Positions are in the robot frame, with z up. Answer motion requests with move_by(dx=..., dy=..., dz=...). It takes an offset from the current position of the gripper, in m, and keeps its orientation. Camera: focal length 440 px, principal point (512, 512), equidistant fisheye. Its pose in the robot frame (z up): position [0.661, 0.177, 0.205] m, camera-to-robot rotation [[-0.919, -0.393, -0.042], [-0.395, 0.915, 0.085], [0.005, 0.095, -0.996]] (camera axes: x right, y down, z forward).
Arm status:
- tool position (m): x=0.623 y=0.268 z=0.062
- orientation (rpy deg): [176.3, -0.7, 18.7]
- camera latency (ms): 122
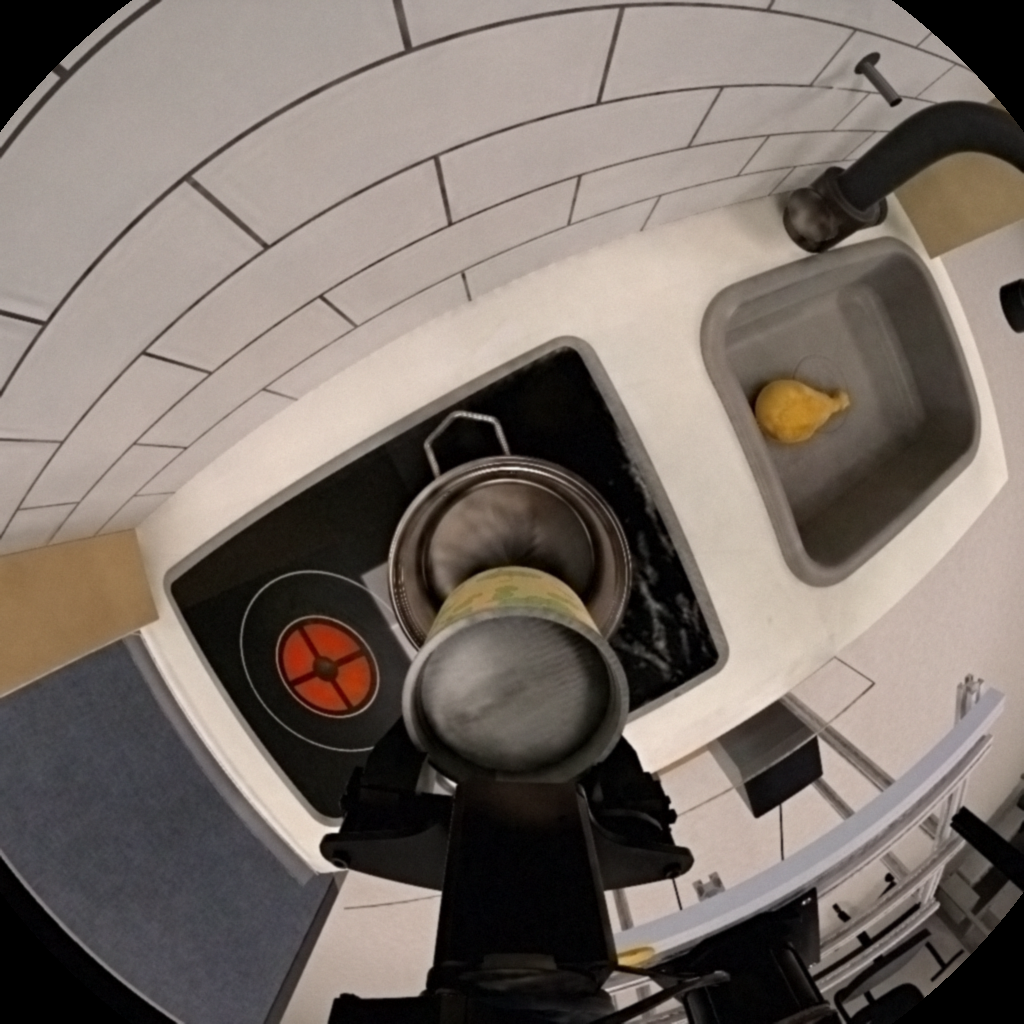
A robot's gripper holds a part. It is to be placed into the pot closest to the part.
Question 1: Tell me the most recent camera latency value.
122 ms

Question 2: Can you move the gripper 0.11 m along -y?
move_by(dx=0.000, dy=-0.110, dz=0.000)
